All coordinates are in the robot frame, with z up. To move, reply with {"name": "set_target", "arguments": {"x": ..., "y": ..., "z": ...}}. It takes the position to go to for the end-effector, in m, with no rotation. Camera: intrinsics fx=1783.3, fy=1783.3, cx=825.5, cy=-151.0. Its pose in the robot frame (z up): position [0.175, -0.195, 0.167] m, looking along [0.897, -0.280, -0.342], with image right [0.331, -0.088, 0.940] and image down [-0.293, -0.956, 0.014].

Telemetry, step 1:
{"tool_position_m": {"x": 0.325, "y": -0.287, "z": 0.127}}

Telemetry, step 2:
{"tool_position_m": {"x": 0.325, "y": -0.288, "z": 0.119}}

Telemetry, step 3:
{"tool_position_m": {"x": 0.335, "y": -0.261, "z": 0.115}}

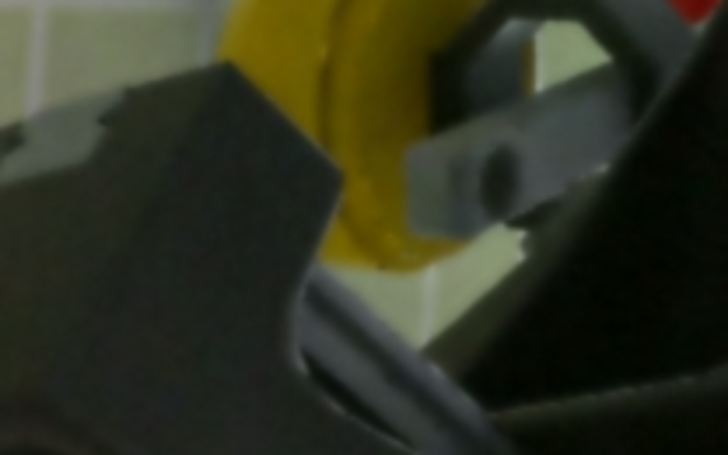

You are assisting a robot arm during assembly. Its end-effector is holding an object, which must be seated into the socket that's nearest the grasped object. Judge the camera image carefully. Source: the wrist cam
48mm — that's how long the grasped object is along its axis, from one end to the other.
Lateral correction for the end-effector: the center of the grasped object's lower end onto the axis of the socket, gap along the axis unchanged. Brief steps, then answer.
Now at {"x": 0.335, "y": -0.261, "z": 0.115}
Move by {"x": 0.001, "y": 0.007, "z": 0.000}
x: 0.335 + 0.001 = 0.336
y: -0.261 + 0.007 = -0.254
z: 0.115 + 0.000 = 0.115
=> {"name": "set_target", "arguments": {"x": 0.336, "y": -0.254, "z": 0.115}}
